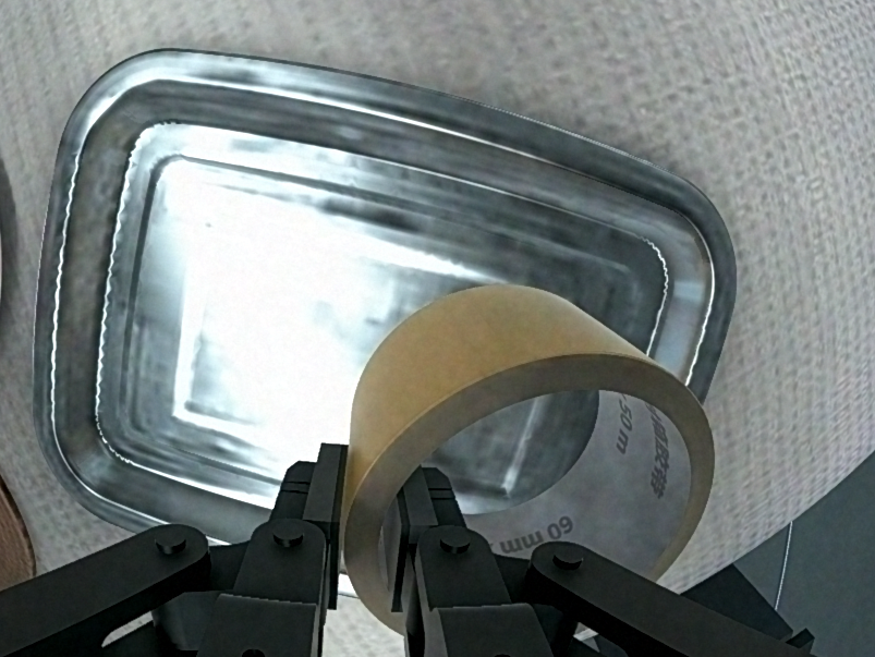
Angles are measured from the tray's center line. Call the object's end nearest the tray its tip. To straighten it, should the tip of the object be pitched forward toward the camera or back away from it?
The tip should be pitched back away from the camera.
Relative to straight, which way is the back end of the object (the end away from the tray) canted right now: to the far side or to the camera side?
Far side
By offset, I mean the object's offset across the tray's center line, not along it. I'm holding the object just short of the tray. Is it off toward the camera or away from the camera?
It's off away from the camera.
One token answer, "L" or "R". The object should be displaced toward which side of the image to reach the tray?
L
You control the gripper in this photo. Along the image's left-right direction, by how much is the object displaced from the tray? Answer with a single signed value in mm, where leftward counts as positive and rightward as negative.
-38 mm
